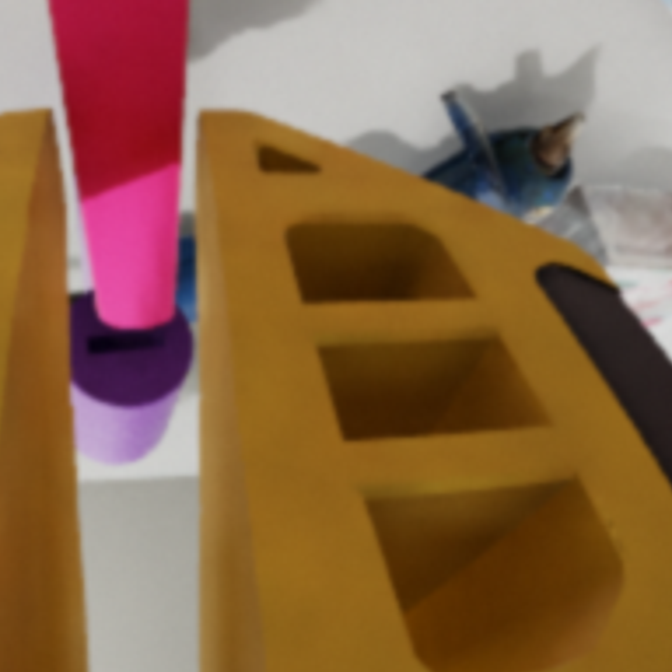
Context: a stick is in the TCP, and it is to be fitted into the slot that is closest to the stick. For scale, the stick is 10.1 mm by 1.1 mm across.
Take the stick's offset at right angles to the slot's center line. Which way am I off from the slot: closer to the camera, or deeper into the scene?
Closer to the camera.

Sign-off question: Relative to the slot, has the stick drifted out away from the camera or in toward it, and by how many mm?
In toward the camera, 1.5 mm

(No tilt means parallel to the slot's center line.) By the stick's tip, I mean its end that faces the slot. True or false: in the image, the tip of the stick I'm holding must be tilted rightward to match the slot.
False

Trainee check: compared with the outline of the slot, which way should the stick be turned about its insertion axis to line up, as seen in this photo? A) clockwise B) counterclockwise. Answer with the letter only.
B

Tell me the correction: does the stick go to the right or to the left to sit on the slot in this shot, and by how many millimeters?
To the left, 1.1 millimeters

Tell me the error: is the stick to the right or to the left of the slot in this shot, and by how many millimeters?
To the right, 1.1 millimeters

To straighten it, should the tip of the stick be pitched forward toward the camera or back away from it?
The tip should be pitched forward toward the camera.

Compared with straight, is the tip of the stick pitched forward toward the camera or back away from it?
The tip is pitched back away from the camera.
